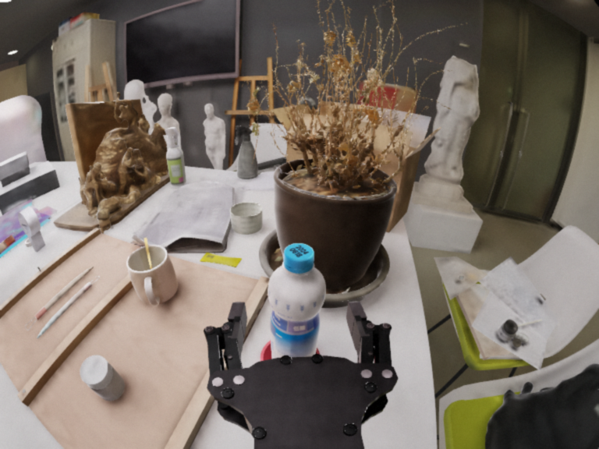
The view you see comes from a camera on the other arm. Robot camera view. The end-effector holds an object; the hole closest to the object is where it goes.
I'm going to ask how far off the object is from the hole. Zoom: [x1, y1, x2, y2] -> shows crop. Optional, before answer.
[0, 180, 100, 280]
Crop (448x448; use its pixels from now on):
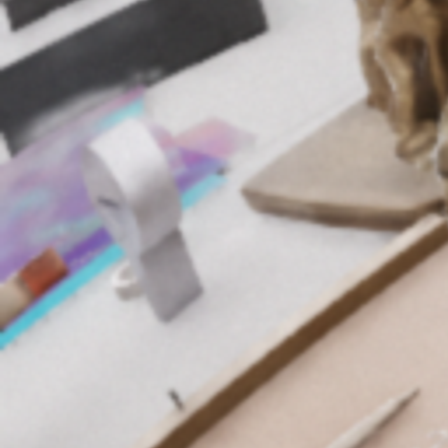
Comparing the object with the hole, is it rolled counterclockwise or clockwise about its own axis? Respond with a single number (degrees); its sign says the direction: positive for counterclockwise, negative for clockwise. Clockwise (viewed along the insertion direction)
-29
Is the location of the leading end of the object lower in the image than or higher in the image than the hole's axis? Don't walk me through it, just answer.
Lower
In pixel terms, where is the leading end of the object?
(111, 218)
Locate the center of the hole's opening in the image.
(109, 203)
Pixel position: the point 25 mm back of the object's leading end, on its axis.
(85, 239)
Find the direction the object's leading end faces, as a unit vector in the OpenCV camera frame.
[0.14, -0.51, 0.85]
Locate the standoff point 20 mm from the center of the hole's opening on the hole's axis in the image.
(88, 219)
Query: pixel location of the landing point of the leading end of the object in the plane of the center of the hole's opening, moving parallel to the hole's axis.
(114, 216)
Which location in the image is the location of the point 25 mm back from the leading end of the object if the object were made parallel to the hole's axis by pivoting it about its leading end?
(85, 238)
